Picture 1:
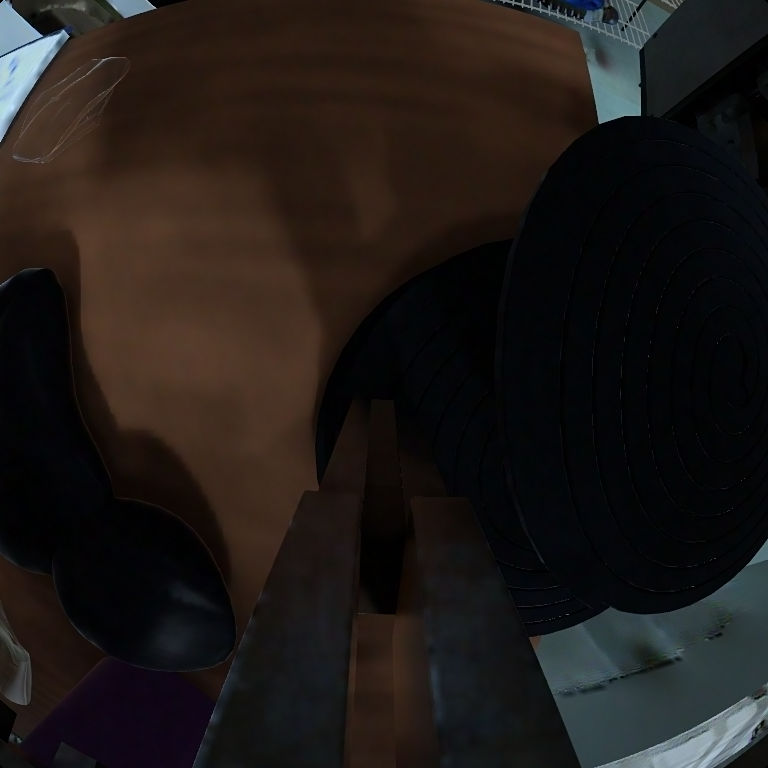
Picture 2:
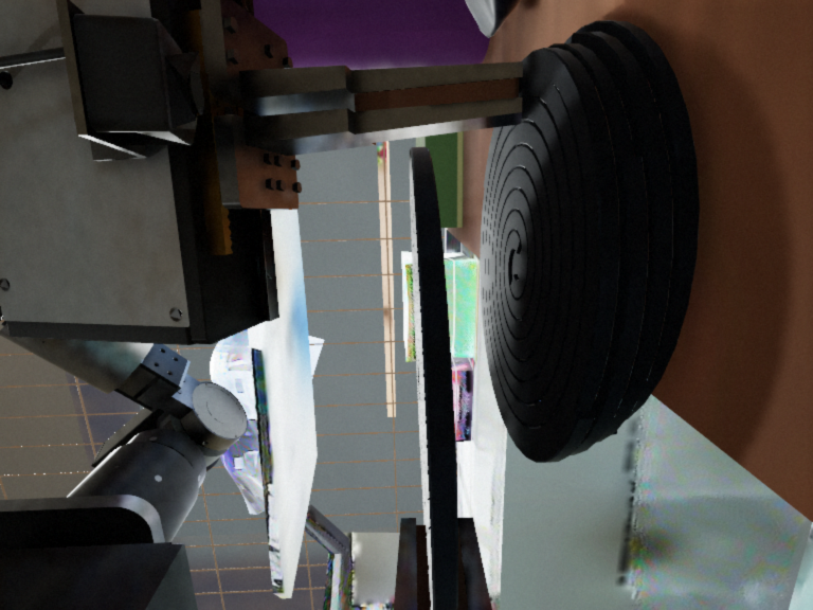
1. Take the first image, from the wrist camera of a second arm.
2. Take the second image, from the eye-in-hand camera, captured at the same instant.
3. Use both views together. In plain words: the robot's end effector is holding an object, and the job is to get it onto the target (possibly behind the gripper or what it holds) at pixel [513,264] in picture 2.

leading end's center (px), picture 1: (723, 371)
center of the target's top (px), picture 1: (565, 460)
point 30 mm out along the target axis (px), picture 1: (634, 493)
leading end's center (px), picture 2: (433, 378)
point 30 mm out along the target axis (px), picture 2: (419, 267)
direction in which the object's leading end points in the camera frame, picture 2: [1.00, -0.04, -0.01]
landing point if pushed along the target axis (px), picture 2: (536, 374)
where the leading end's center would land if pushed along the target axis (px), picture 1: (650, 370)
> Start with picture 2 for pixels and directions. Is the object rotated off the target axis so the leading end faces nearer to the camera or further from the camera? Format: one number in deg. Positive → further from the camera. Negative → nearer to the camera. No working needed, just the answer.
-2
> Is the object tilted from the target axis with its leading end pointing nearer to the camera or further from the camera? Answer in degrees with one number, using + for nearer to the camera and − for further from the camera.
2
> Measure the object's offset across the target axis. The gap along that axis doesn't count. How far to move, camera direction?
18.5 mm away from the camera.
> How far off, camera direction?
18.5 mm too close to the camera.
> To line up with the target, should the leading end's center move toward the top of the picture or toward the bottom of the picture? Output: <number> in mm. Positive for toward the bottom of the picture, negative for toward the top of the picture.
-32.6
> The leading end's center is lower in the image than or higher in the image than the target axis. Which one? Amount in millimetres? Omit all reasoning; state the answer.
32.6 mm lower
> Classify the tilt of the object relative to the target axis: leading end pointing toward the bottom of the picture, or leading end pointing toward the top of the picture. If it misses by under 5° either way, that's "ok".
ok
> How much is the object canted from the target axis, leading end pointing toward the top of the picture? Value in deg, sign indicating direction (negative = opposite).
1
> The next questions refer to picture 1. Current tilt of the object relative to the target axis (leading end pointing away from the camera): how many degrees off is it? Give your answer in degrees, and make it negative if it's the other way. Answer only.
-1
